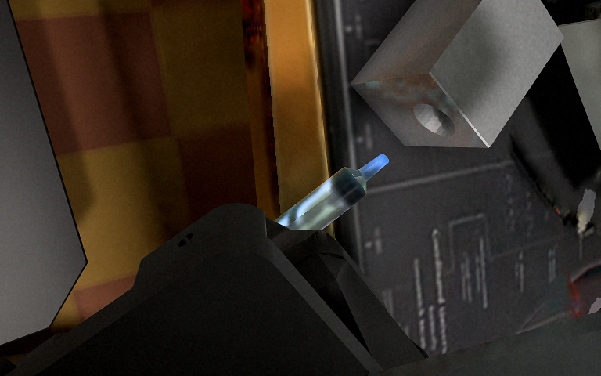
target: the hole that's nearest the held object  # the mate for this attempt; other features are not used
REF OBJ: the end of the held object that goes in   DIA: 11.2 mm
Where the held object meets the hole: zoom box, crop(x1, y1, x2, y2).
crop(230, 70, 520, 360)
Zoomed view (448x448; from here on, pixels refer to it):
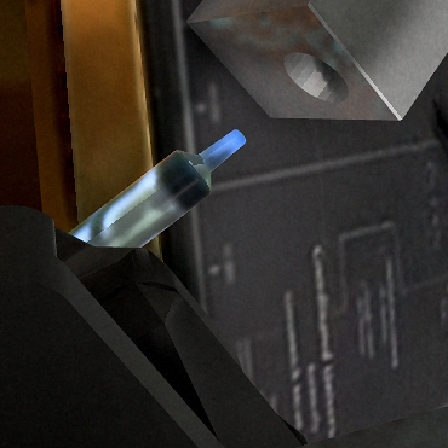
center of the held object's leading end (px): (241, 134)
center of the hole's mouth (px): (315, 77)
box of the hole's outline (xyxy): [283, 52, 348, 102]
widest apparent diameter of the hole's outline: 75 px
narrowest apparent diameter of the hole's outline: 35 px
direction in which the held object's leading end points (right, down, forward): [0.79, -0.61, -0.01]
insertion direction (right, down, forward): [0.59, -0.77, 0.25]
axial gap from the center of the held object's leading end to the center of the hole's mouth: 20.1 mm
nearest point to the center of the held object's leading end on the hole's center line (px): (262, 151)
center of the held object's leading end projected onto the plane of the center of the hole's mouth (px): (295, 61)
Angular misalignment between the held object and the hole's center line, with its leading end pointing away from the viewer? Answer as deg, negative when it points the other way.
-13
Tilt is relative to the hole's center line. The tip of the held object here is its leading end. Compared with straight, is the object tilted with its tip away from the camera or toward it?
It's tilted with its tip toward the camera.
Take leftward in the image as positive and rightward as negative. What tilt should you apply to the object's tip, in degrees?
16°
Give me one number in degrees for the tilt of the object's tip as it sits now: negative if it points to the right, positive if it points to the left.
-16°
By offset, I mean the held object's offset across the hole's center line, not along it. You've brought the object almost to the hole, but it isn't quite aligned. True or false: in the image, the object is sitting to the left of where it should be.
True
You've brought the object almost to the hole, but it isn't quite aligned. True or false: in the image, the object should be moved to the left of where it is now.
False
